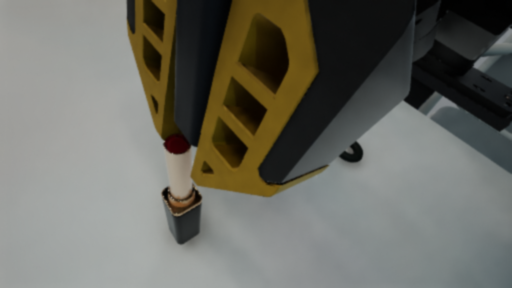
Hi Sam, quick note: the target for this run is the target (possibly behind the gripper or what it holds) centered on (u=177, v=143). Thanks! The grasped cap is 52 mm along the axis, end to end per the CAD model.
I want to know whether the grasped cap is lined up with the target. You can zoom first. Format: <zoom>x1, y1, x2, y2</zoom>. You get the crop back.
<zoom>130, 30, 270, 170</zoom>
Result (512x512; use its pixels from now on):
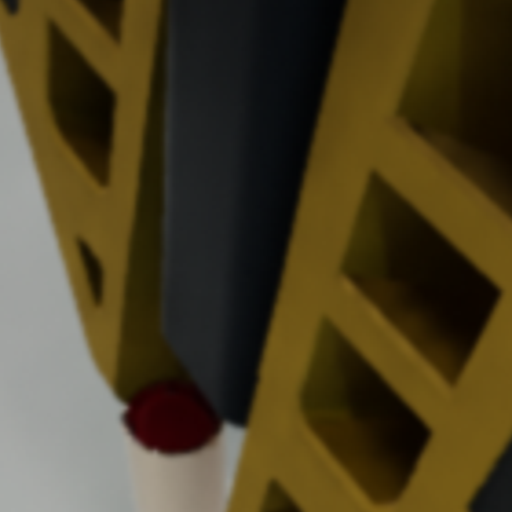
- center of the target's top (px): x=174, y=414
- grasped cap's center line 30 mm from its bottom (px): x=319, y=19
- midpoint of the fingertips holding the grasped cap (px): x=206, y=471
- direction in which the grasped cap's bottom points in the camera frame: [-0.26, 0.62, 0.74]
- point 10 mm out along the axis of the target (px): x=168, y=340
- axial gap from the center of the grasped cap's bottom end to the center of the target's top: 8.6 mm
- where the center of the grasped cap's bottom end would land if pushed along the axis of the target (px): x=266, y=409
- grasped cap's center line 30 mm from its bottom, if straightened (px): x=284, y=19
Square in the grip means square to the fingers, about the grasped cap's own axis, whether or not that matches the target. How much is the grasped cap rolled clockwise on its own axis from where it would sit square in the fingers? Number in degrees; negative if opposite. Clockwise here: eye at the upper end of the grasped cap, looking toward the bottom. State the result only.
3
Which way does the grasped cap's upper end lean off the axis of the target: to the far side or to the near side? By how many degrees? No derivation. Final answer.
far side, 1 degree
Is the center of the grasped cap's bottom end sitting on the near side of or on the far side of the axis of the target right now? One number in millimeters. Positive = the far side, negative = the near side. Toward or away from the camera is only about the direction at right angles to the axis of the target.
0.5
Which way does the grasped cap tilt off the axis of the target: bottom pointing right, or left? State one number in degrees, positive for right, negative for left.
-4
